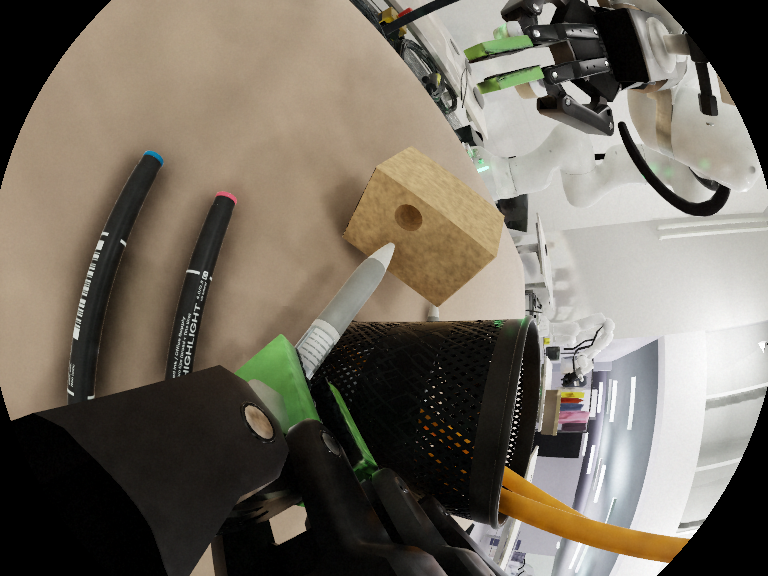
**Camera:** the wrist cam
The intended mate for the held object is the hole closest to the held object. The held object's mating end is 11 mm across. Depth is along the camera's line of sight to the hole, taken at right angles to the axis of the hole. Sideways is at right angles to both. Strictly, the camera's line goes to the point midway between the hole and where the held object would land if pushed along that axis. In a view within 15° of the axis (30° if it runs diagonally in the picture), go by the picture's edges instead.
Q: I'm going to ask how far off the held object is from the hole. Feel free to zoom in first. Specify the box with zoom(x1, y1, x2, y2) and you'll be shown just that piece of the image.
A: zoom(320, 180, 470, 330)
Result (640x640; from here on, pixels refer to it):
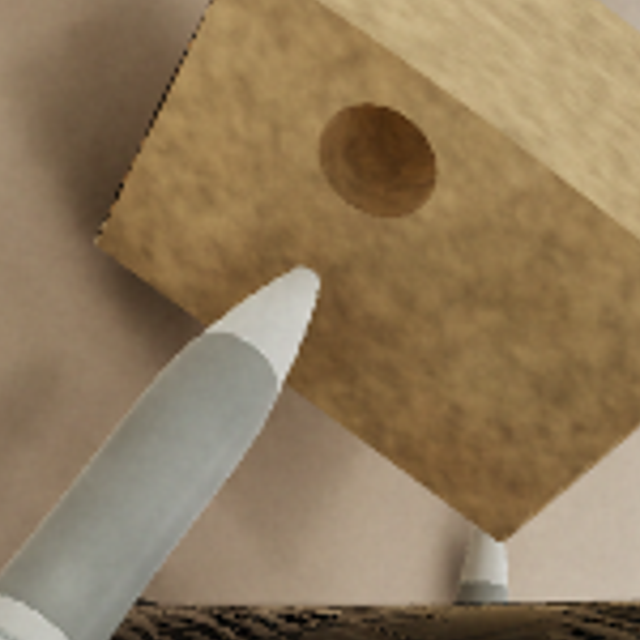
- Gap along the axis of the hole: 14.3 mm
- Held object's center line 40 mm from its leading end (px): [97, 547]
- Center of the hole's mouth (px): [376, 162]
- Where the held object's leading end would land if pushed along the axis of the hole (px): [357, 215]
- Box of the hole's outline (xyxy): [318, 103, 436, 218]
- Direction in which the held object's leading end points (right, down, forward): [0.46, -0.67, 0.59]
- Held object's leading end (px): [306, 278]
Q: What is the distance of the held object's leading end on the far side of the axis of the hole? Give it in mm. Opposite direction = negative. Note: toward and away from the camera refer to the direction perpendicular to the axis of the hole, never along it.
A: 7.5
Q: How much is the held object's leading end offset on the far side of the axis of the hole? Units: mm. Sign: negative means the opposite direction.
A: 7.5
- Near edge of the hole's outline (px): [410, 120]
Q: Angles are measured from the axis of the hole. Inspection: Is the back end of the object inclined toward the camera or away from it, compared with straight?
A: The back end is inclined 5° away from the camera.
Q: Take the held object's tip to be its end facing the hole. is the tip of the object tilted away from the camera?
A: no
